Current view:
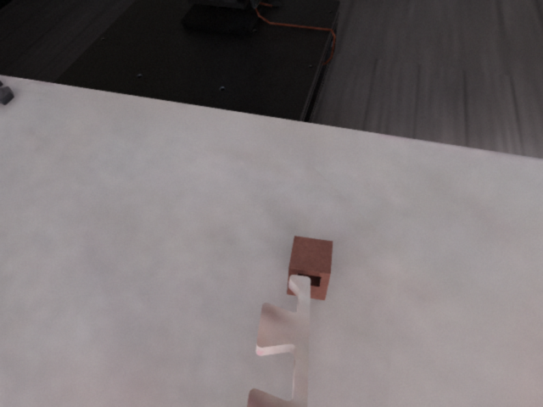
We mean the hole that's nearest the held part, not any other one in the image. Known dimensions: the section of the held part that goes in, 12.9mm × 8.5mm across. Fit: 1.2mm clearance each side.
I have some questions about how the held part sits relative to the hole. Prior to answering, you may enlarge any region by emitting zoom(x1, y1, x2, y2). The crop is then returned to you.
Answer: zoom(260, 230, 370, 340)
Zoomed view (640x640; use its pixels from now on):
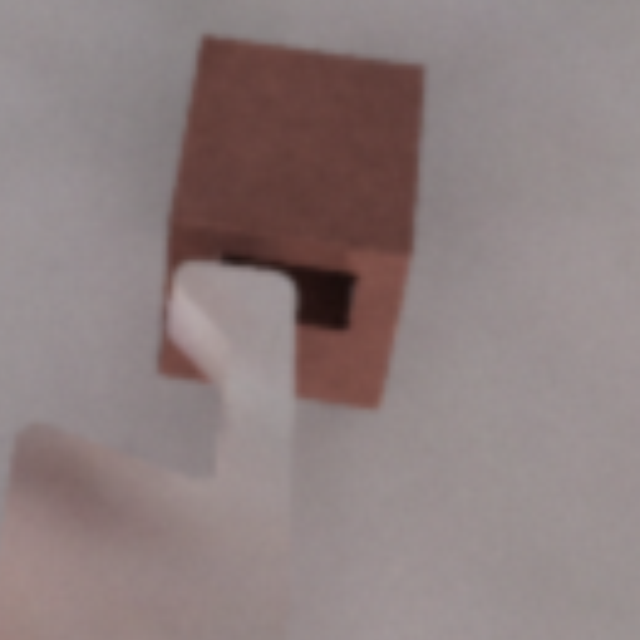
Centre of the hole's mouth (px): [283, 292]
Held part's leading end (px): [231, 290]
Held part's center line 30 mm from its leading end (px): [217, 540]
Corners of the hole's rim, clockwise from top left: [218, 252], [357, 274], [347, 331], [212, 310]
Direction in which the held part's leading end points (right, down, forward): [0.10, -0.63, 0.77]
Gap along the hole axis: 6.5 mm
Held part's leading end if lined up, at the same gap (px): [277, 341]
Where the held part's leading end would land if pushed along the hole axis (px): [238, 242]
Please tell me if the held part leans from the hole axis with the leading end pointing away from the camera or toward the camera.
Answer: Away
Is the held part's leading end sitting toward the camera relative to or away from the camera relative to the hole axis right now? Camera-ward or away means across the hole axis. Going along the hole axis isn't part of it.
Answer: Toward
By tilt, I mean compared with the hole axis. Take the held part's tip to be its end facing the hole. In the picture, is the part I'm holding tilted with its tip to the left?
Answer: Yes
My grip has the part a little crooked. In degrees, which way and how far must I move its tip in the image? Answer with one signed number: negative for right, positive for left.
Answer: -4.3°
